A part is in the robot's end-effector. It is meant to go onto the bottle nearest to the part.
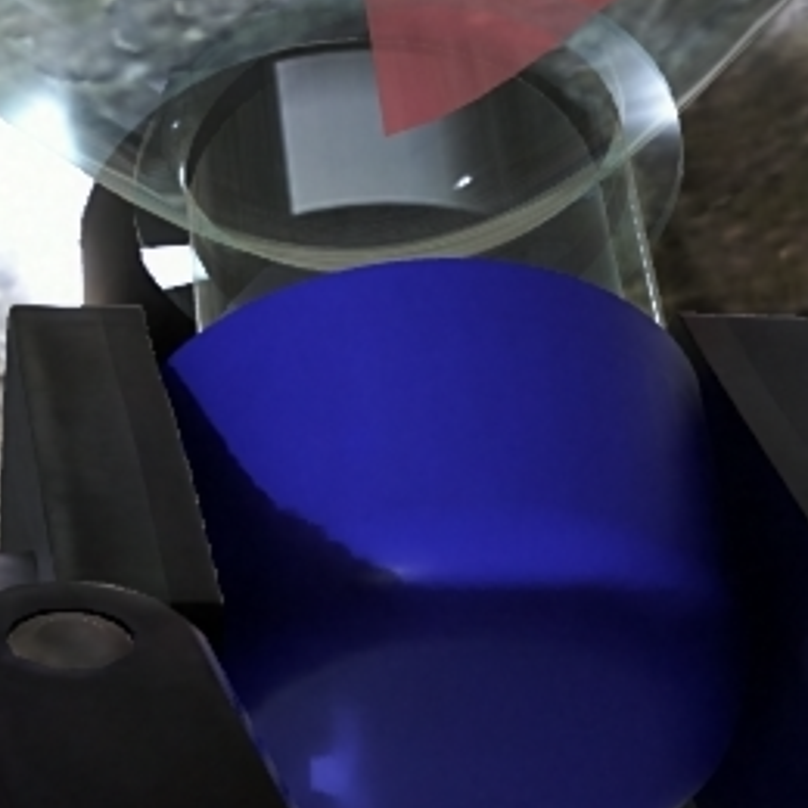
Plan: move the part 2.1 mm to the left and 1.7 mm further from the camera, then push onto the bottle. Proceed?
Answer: No. That move goes the wrong way. Move the part 2.1 mm to the right and 1.7 mm further from the camera. Then slide it straight on.
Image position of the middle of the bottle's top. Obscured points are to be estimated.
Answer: (432, 368)
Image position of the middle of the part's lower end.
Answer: (405, 453)
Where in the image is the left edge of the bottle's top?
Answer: (201, 401)
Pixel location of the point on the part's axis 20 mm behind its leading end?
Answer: (451, 763)
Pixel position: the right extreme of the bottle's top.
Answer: (669, 333)
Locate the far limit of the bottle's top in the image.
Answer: (452, 512)
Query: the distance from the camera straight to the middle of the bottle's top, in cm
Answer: 17.6 cm
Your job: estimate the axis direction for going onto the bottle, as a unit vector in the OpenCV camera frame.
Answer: [0.02, -0.76, 0.65]
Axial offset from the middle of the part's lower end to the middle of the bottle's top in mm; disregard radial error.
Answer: 7.2 mm
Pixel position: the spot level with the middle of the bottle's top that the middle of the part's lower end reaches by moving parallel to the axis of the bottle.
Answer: (391, 353)
